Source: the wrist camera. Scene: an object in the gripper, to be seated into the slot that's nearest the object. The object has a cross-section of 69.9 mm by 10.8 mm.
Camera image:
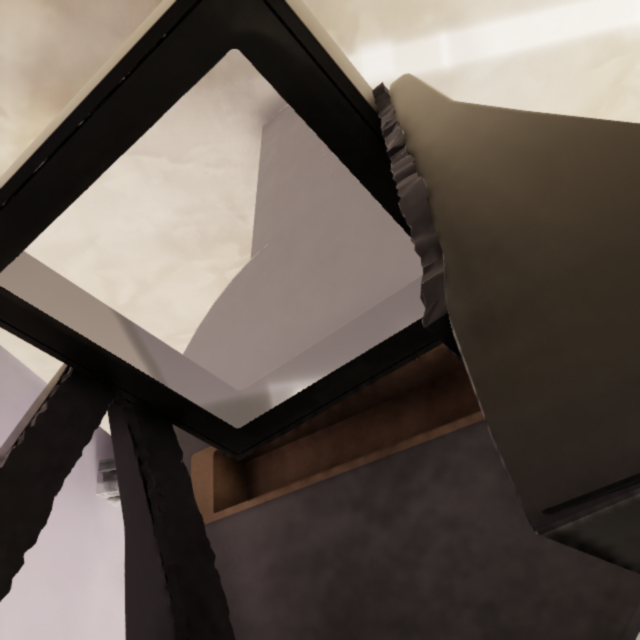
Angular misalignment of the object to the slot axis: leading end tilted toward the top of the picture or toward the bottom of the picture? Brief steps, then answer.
Leading end at (361, 368)
50 mm back along its center line: (168, 212)
If it were straight, that would be at (165, 253)
The difference has a component of 42.5 px toward the top of the picture
At about 6.59 px/mm, that's 42.5 / 6.59 = 6.4 mm
Its back end leans asin(6.4 / 50) = 7° that way, so its leading end points toward the bottom of the picture
So: Down
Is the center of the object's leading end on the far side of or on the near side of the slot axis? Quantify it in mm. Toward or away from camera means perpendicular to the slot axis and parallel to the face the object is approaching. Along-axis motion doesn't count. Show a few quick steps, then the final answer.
Leading end at (361, 368), slot at (330, 432)
Gap along the axis ≈ 11.0 mm
Pushed straight in, it lands at (390, 385)
Its miss has a component of 33.7 px to the near side
Scale that way ≈ 3.55 px/mm
Offset = 33.7 / 3.55 = 9.5 mm
So: 9.5 mm to the near side
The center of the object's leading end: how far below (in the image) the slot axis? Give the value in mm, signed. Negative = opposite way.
-15.0
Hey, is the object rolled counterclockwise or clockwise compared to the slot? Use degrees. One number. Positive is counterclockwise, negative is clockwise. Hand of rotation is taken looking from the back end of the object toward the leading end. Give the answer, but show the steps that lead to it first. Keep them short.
Across its leading end, its midline runs from (238, 441) to (516, 276)
Matched to the slot, that would run from (239, 427) to (522, 290)
So it's rolled about 6° counterclockwise
So: 6
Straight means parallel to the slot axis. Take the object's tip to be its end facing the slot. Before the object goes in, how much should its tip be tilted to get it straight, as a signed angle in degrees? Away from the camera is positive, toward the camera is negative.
+8°
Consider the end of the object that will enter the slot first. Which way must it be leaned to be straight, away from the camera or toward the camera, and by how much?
Away from the camera, 8°
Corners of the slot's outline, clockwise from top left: (213, 451), (472, 333), (494, 405), (213, 513)
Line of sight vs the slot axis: 41 deg
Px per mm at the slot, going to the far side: 3.4
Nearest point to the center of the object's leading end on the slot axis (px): (299, 418)
